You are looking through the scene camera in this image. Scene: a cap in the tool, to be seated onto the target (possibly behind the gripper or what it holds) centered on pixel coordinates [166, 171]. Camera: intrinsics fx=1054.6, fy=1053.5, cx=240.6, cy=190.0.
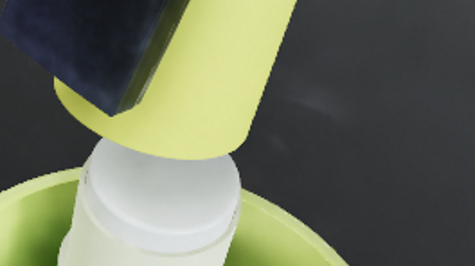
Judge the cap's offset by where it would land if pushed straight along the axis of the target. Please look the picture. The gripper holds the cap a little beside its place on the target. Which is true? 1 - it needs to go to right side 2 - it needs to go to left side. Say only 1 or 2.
1
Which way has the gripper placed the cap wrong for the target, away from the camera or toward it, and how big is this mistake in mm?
Away from the camera, 2.1 mm.
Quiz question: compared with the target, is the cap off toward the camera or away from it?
Away from it
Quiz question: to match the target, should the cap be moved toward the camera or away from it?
Toward it
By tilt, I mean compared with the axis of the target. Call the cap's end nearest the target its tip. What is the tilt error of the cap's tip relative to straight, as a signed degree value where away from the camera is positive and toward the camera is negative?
-14°
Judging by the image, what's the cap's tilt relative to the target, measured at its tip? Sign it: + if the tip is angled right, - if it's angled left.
-4°
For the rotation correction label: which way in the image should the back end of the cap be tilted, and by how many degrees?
Left, 4°
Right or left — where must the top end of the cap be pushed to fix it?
It must be pushed to the left.
